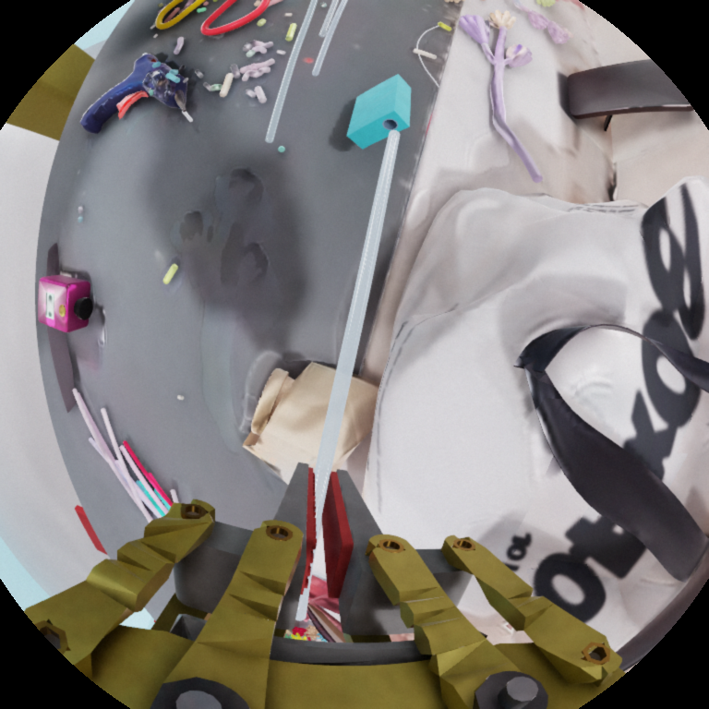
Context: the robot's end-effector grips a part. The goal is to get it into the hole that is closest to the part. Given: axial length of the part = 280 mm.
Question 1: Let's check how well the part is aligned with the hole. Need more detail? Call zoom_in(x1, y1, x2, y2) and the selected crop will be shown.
zoom_in(350, 90, 450, 190)
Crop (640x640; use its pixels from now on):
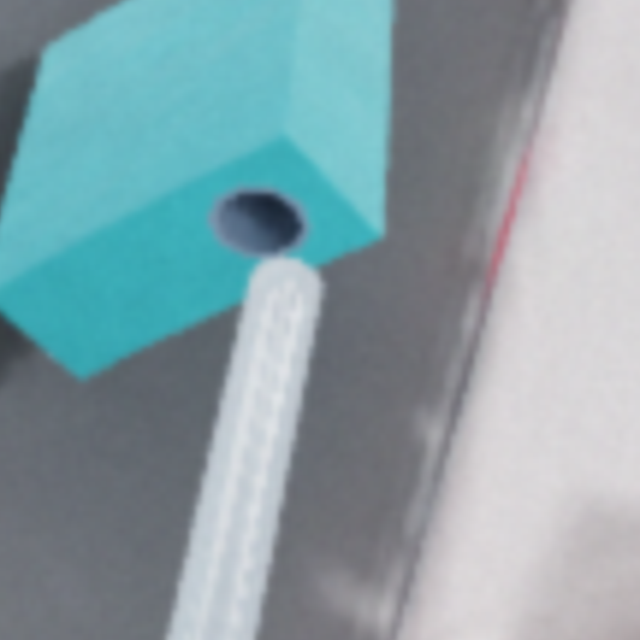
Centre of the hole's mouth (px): (259, 222)
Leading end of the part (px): (288, 271)
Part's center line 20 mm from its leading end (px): (263, 392)
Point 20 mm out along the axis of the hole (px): (244, 345)
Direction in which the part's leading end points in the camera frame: [0.19, -0.97, 0.13]
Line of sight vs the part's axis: 38 degrees
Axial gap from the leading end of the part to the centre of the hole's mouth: 1.1 mm
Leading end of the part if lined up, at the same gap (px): (258, 228)
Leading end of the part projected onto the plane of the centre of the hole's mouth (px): (289, 265)

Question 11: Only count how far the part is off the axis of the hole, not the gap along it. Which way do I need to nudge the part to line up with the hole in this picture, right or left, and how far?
Left, 3.3 mm

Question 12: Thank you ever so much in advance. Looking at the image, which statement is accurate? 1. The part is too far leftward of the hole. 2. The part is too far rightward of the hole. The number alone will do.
2

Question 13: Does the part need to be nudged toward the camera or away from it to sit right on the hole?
Toward it

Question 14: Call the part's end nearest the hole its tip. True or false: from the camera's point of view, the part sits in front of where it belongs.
False

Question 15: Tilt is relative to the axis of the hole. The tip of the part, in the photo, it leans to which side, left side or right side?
right

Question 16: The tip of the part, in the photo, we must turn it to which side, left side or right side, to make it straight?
left
